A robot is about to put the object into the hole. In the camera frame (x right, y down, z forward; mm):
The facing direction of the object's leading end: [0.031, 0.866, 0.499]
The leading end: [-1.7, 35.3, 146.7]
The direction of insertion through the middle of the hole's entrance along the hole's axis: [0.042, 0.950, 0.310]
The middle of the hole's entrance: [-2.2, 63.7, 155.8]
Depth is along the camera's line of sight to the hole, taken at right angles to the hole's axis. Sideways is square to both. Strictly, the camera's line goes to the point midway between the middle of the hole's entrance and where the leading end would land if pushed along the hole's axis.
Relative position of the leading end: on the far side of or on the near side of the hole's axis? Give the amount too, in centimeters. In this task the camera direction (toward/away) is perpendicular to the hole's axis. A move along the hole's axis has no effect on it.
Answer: 0.02 cm to the far side
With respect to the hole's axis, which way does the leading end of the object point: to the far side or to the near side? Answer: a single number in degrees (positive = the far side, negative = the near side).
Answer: 12
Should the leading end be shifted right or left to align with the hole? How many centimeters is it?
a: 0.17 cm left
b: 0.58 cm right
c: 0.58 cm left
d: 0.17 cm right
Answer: a
